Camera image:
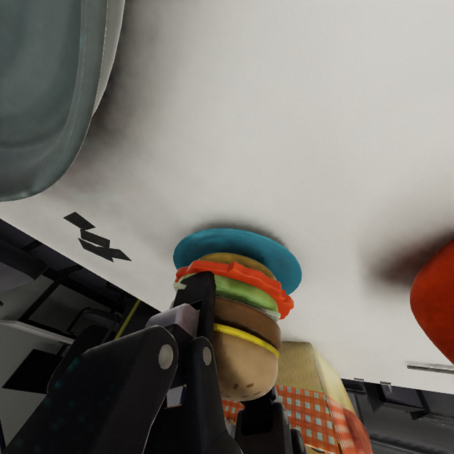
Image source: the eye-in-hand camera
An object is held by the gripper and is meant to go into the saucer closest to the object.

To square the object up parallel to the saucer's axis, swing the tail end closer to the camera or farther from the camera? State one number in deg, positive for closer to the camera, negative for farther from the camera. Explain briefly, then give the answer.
If it were straight, the object would be seen about 61° from end-on
It's seen about 61° from end-on
Its tail end leans 61 - 61 = 0°
So: 0
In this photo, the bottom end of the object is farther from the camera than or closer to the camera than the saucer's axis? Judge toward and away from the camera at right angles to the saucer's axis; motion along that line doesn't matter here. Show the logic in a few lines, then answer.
Leading end at (234, 275), saucer at (234, 275)
Gap along the axis ≈ 3.3 mm
Pushed straight in, it lands at (235, 271)
Its miss has a component of 3.5 px closer to the camera
Scale that way ≈ 0.67 px/mm
Offset = 3.5 / 0.67 = 5.2 mm
So: closer
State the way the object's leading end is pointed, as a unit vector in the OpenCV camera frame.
[0.21, -0.70, 0.69]
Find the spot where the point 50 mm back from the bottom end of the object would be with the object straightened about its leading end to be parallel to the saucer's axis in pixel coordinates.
(220, 357)
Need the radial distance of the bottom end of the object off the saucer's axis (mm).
5.2 mm
